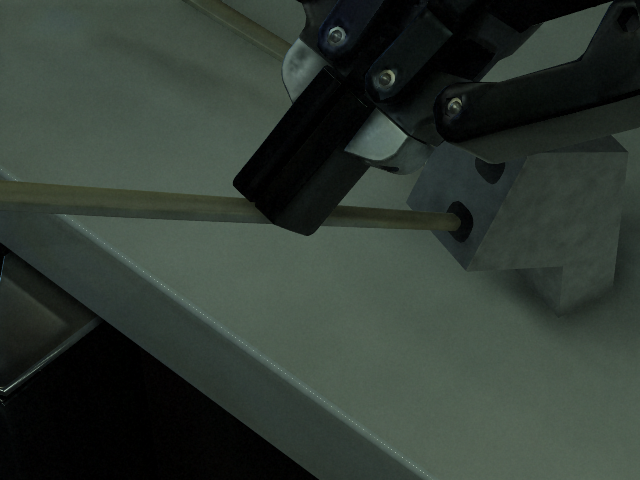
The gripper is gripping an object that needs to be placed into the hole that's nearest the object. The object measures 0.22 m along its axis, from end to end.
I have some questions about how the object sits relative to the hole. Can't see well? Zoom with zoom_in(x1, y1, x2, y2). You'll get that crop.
zoom_in(390, 160, 530, 300)
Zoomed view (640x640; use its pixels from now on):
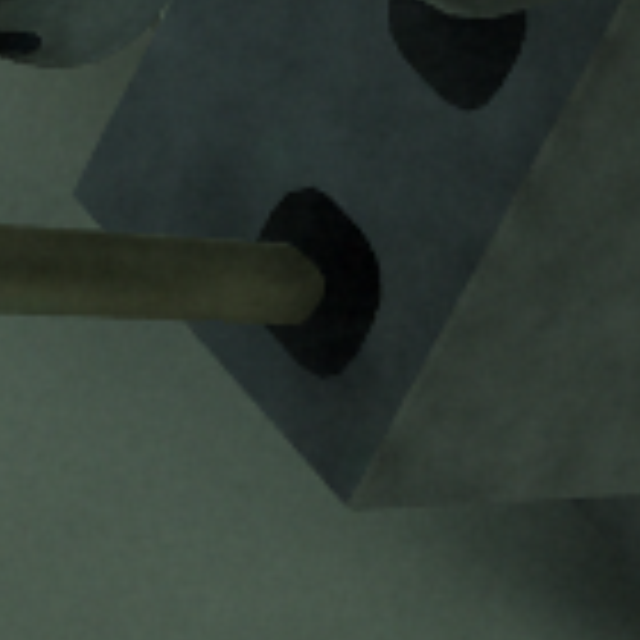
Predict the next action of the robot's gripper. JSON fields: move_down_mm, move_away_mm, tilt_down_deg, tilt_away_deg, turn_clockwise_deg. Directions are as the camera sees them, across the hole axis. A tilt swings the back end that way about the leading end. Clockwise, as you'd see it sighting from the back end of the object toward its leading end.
{"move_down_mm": 0.0, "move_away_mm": 0.2, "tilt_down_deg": 3, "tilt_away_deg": 17, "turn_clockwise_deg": 0}
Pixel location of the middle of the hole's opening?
x=313, y=283
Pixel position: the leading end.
x=287, y=283
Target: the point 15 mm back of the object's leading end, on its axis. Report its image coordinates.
x=167, y=276
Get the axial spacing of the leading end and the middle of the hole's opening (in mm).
2.4
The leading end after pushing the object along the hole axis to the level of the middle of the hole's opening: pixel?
x=315, y=282
